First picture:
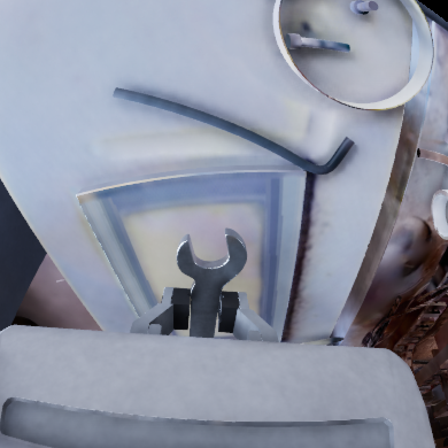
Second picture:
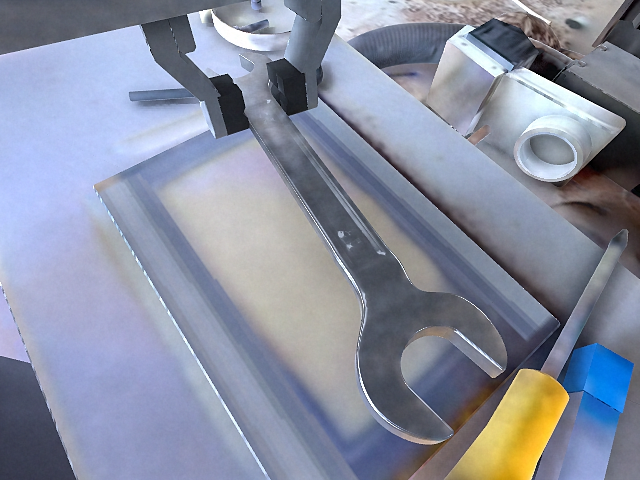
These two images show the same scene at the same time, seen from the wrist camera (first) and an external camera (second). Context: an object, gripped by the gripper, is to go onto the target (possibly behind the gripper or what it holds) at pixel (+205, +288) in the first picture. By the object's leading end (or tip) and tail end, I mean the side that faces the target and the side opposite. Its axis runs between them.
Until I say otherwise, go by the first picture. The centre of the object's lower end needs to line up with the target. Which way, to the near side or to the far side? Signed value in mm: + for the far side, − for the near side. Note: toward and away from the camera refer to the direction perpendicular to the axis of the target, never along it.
1
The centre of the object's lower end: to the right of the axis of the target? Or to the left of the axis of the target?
left
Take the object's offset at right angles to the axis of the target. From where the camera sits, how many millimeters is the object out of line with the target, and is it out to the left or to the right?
2 mm, to the left
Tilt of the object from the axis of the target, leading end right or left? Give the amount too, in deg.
0.9 degrees left
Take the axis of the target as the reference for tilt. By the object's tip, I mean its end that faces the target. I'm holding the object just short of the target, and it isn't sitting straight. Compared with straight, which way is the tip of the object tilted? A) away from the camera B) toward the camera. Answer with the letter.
A
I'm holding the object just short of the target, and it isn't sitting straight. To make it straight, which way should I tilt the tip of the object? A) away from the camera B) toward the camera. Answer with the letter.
B
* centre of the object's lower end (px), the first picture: (199, 342)
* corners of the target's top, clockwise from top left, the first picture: (73, 195), (307, 168), (280, 347), (155, 349)
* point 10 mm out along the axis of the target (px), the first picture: (204, 298)
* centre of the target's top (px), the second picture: (309, 248)
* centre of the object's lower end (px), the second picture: (304, 185)
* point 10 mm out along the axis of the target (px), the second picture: (309, 239)
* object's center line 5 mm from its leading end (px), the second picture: (303, 175)
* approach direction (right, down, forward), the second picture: [-0.03, 0.47, 0.88]
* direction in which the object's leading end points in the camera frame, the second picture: [0.02, 0.58, 0.81]
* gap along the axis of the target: 51 mm
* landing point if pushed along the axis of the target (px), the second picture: (305, 247)
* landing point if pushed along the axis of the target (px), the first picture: (203, 287)
